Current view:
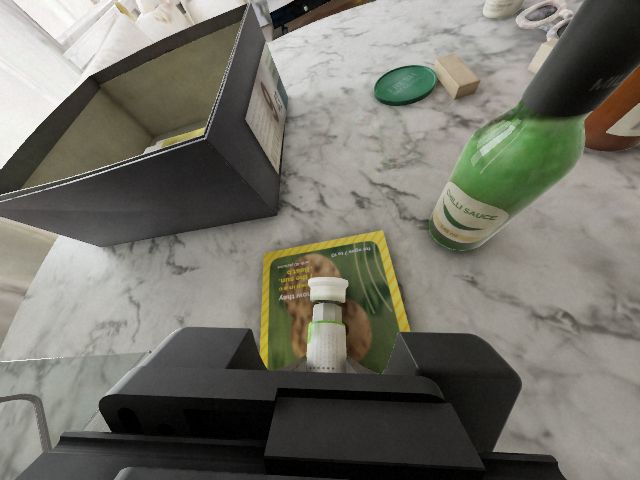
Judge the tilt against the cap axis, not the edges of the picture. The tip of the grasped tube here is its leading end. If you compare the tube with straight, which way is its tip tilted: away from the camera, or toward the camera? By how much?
Away from the camera, 16 degrees
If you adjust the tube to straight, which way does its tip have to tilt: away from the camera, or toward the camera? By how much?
Toward the camera, 16 degrees
